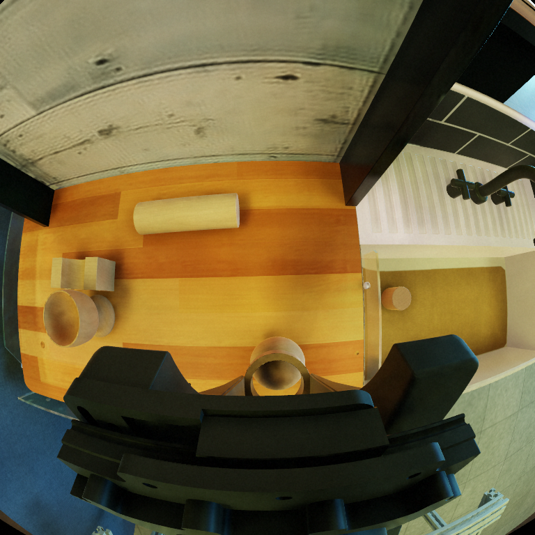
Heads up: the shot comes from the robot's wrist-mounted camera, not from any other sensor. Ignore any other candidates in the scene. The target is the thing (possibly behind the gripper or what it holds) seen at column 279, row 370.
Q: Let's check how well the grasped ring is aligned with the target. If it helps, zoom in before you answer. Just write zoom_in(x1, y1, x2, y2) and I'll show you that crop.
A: zoom_in(230, 320, 330, 420)
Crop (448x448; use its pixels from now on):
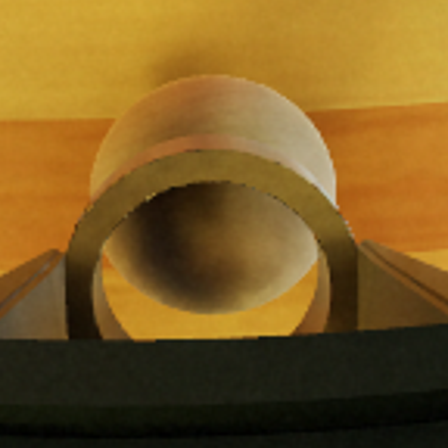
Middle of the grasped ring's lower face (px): [210, 268]
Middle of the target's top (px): [219, 227]
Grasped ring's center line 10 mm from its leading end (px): [211, 285]
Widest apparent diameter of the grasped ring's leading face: 278 px
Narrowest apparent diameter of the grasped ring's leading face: 259 px
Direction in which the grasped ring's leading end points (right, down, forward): [0.02, 0.19, 0.98]
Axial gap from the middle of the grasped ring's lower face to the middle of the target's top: 3 mm
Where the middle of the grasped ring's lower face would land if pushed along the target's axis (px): [209, 261]

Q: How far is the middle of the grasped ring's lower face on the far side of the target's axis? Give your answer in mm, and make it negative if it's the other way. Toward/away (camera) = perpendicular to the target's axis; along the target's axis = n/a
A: 5

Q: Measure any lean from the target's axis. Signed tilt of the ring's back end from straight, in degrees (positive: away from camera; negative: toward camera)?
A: -4.3°

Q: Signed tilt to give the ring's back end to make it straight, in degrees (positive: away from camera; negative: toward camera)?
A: +4.3°
